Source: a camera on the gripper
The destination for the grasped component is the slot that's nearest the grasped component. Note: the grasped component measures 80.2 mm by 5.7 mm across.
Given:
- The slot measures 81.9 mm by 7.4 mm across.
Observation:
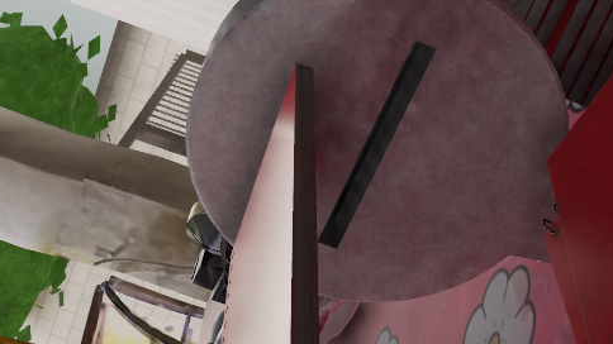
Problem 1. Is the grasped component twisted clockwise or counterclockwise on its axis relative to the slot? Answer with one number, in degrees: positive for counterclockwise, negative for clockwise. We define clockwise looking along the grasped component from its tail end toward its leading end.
5

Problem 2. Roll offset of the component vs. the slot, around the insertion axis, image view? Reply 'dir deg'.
ccw 5

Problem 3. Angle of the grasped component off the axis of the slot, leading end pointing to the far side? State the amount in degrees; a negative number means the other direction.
-6

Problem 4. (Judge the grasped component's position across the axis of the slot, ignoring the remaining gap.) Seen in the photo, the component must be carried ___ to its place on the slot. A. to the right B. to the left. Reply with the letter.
A

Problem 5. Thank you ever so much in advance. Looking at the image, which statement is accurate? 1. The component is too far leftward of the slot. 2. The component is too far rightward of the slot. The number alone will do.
1

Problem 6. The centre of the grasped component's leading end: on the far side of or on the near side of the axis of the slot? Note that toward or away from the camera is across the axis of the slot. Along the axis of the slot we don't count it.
far side

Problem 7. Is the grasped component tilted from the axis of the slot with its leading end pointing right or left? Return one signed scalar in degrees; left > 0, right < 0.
1

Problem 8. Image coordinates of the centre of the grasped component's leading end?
(269, 167)

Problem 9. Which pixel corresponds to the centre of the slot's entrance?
(373, 151)

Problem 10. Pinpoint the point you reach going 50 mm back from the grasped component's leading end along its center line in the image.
(262, 275)

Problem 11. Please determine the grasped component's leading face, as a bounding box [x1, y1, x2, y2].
[231, 62, 313, 256]

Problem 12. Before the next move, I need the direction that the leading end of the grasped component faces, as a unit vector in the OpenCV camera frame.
[0.04, -0.49, 0.87]

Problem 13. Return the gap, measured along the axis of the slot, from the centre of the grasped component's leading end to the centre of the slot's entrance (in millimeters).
6.2 mm

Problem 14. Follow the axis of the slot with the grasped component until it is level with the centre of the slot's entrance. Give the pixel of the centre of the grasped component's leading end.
(270, 157)

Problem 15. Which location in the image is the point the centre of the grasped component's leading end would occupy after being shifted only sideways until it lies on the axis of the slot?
(374, 160)
